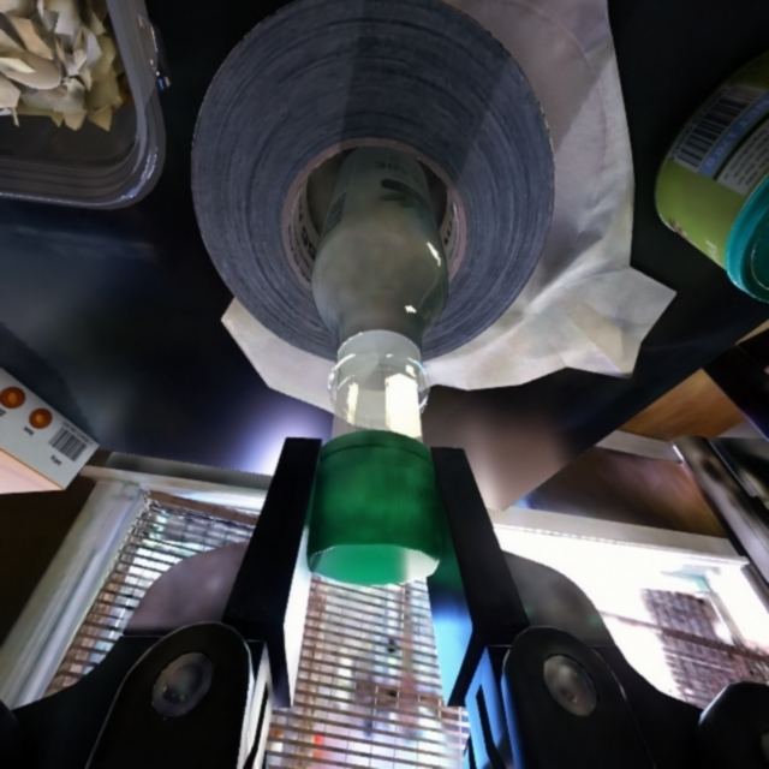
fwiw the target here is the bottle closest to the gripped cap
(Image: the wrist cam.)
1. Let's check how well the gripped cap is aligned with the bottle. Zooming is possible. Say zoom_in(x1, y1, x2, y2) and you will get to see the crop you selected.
zoom_in(270, 370, 520, 620)
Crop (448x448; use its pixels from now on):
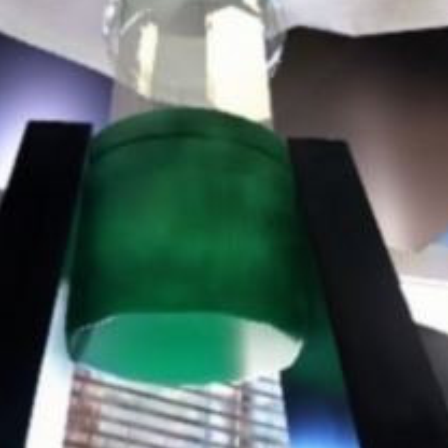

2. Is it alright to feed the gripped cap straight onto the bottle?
Yes. It's lined up and straight, so guide it straight on.
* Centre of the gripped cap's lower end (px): (187, 168)
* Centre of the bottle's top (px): (193, 155)
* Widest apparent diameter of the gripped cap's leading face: 210 px
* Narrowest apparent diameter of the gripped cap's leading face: 112 px
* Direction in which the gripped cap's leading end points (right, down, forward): [0.00, -0.72, 0.69]
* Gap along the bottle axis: 1 mm
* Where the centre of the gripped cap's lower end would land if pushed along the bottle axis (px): (187, 158)
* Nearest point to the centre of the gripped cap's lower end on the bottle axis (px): (193, 165)
